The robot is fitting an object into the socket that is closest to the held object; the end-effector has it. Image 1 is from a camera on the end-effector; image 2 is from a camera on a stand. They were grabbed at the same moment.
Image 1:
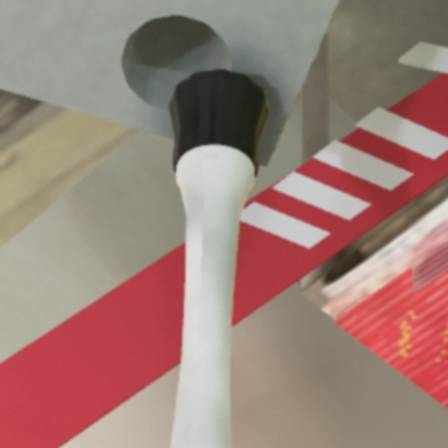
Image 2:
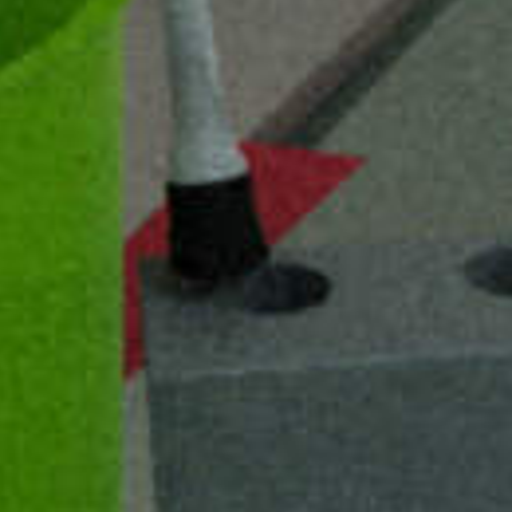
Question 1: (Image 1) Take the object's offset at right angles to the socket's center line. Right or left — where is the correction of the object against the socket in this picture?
Left
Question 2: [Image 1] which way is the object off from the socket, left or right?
right
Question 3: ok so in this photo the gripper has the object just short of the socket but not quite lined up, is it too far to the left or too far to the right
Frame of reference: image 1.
too far to the right
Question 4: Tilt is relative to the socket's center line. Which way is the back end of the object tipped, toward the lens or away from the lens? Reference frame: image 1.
Away from the lens
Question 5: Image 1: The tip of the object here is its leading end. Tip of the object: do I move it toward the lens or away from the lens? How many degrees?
Away from the lens, 13.8°
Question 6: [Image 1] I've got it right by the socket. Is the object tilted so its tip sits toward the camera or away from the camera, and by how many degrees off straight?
Tip toward the camera, 13.8°
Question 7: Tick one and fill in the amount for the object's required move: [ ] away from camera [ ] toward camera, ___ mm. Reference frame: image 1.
Toward camera, 3 mm
